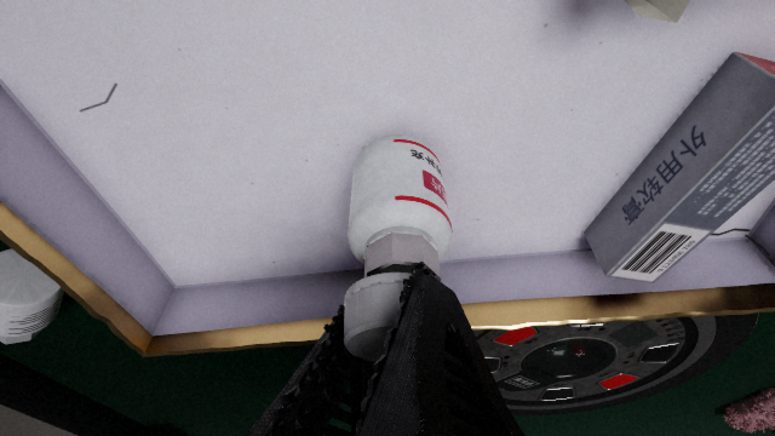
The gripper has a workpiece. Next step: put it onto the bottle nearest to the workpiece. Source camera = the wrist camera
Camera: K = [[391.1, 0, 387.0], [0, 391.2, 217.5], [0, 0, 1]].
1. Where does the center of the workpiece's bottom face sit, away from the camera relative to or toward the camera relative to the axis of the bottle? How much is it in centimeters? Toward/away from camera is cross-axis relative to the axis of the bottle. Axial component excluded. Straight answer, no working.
away, 0.18 cm
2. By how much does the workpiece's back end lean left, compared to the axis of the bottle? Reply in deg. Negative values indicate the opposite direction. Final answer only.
-1
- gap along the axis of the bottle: 0.32 cm
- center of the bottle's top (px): (401, 285)
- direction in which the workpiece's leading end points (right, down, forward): [-0.02, -0.77, 0.64]
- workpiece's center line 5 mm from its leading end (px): (394, 312)
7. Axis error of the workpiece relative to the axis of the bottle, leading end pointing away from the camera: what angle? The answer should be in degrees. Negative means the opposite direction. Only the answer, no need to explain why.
-6
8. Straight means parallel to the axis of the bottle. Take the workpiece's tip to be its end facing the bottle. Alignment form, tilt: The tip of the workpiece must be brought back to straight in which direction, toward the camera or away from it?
The tip must be brought back 6° away from the camera.
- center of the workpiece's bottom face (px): (393, 297)
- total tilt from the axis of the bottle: 6°
